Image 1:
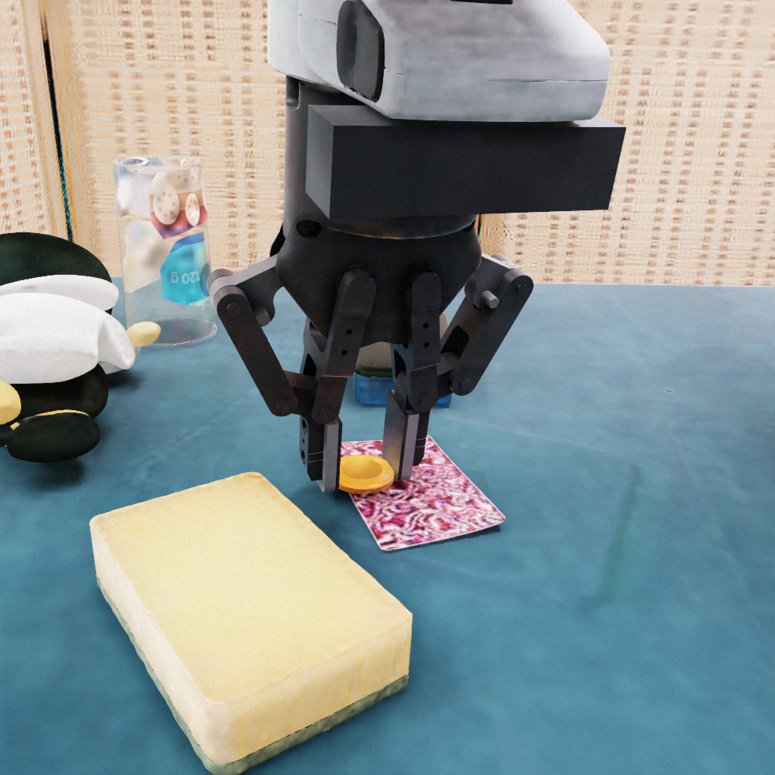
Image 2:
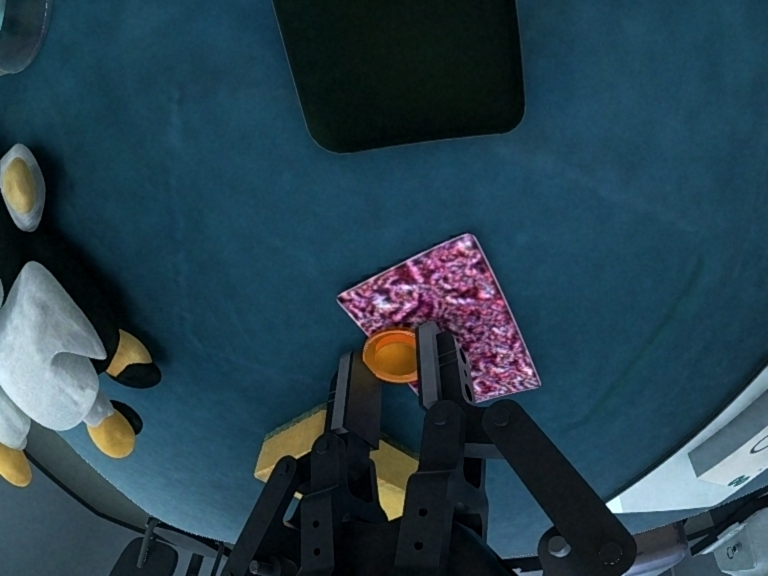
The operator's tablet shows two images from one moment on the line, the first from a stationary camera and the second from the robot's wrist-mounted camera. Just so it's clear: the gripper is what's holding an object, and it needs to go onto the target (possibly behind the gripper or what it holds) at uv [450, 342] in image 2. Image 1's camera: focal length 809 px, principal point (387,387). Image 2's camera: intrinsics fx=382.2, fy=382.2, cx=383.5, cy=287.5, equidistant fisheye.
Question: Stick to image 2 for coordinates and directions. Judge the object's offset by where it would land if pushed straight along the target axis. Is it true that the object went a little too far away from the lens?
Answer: Yes

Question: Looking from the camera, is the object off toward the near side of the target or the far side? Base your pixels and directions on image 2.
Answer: Far side

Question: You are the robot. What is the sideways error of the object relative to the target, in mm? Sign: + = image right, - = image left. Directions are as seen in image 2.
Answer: -21 mm

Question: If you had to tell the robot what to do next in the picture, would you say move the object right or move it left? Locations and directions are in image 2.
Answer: I'd say move it right.

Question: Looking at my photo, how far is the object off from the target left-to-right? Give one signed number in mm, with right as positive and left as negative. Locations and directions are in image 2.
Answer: -21 mm
